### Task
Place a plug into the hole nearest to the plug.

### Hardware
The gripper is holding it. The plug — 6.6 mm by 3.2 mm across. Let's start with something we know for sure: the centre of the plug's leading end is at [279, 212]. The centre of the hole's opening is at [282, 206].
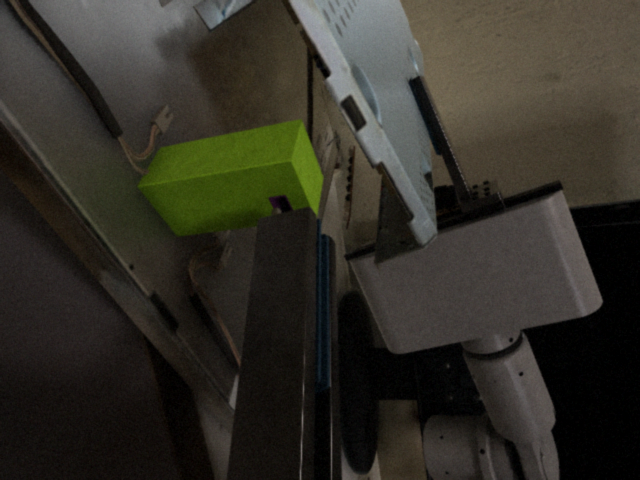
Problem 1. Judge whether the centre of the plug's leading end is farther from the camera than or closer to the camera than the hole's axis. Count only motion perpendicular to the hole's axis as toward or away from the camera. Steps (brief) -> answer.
Leading end at [279, 212], hole at [282, 206]
Gap along the axis ≈ 6.6 mm
Pushed straight in, it lands at [283, 200]
Its miss has a component of 6.3 px closer to the camera
Scale that way ≈ 1.82 px/mm
Offset = 6.3 / 1.82 = 3.5 mm
Answer: closer

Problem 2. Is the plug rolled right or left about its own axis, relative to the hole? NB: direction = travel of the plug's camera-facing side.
left
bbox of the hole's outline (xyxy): [270, 196, 293, 216]
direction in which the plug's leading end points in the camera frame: [0.08, -0.84, 0.54]
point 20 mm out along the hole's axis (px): [272, 246]
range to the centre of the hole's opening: 16.3 cm
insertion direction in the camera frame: [0.12, -0.75, 0.65]
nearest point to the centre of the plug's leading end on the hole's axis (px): [279, 219]
